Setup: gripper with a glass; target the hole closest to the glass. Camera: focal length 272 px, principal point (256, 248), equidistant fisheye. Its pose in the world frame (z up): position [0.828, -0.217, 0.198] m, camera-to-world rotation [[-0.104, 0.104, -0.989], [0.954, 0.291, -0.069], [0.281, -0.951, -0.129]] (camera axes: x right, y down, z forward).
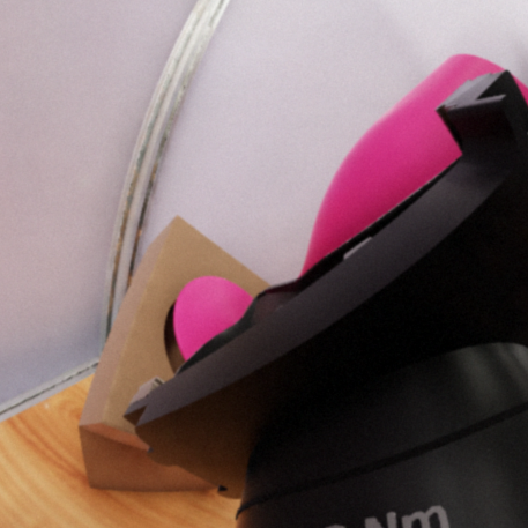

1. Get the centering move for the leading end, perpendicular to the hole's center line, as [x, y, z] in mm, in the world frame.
[1.2, 3.7, -3.1]
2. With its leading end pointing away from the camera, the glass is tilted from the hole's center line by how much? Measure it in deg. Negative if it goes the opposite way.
1
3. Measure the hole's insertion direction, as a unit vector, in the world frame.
[-0.31, -0.56, -0.77]
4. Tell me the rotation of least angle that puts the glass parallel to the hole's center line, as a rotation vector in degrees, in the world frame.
[-1, -1, 1]
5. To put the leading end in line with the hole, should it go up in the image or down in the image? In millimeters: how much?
down, 5.0 mm
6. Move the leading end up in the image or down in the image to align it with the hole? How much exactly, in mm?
down, 5.0 mm
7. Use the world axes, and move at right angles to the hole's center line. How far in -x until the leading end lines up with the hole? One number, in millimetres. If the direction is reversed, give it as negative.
-1.2
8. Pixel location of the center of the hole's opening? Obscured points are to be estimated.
(223, 348)
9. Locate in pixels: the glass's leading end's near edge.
(182, 358)
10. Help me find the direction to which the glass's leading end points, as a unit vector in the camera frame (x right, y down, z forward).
[-0.69, 0.55, 0.46]
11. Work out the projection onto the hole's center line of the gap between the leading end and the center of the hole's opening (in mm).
10.4 mm
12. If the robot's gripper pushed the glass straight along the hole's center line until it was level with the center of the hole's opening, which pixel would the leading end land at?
(219, 341)
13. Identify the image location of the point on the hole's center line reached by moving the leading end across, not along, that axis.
(235, 342)
